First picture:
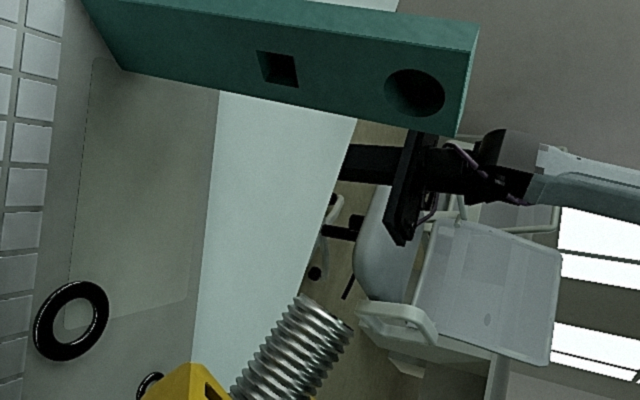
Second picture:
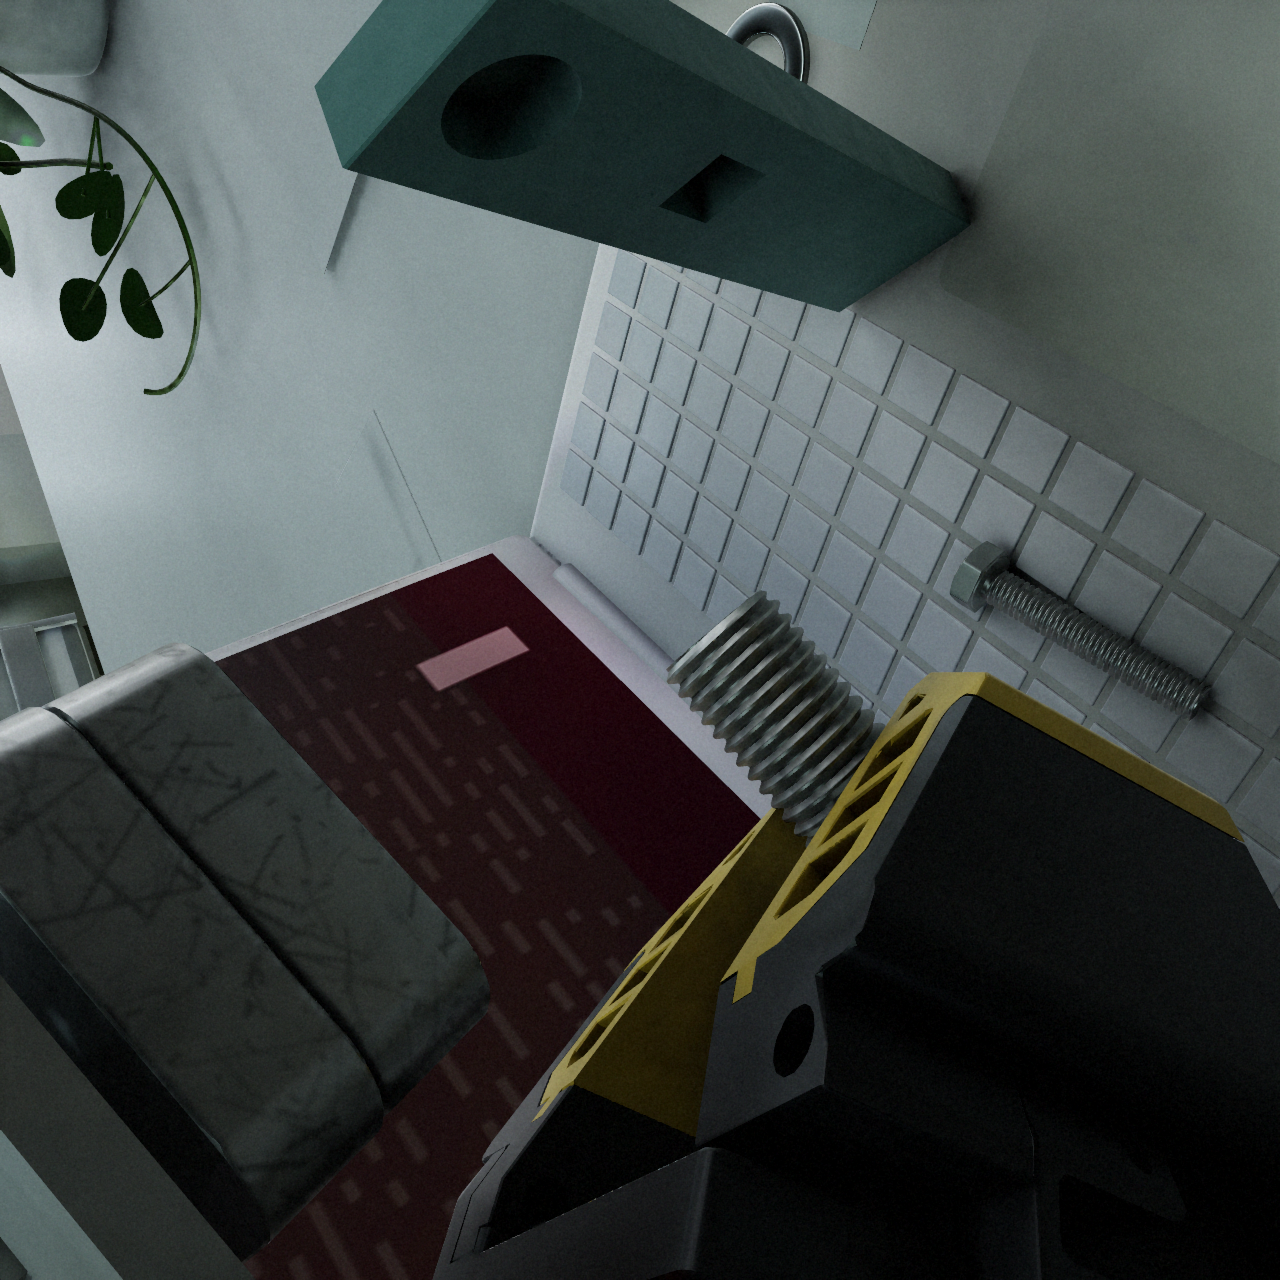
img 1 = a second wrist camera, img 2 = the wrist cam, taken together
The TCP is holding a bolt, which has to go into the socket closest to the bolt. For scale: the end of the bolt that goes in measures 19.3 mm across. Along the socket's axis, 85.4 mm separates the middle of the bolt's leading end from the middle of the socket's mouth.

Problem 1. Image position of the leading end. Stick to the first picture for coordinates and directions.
(328, 311)
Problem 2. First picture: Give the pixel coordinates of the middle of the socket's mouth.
(413, 94)
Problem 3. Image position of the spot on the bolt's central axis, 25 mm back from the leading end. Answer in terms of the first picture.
(273, 392)
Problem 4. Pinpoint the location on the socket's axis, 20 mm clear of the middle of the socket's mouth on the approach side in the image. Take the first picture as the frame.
(397, 134)
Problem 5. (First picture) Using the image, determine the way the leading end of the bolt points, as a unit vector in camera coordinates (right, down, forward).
[0.58, -0.79, 0.20]
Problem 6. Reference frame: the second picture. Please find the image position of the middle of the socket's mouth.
(512, 110)
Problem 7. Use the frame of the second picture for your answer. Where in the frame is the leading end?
(710, 630)
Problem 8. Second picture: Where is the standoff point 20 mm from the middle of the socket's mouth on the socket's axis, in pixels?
(555, 224)
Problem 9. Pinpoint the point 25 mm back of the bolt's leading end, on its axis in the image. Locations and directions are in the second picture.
(827, 767)
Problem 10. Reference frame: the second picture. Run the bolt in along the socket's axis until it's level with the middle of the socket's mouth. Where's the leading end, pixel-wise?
(514, 107)
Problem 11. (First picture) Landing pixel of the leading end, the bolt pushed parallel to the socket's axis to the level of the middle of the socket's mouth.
(413, 95)
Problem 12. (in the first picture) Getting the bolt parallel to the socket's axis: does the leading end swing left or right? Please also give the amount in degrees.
Left, 13°
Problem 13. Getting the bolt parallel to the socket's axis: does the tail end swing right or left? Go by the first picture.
Right
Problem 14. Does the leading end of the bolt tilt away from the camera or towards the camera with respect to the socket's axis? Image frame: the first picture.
Towards
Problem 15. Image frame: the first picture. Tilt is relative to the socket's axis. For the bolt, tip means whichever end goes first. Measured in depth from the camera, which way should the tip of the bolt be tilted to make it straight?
Away from the camera
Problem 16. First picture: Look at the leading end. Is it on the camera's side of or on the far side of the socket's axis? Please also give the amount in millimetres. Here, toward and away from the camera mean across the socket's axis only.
Far side, 1 mm
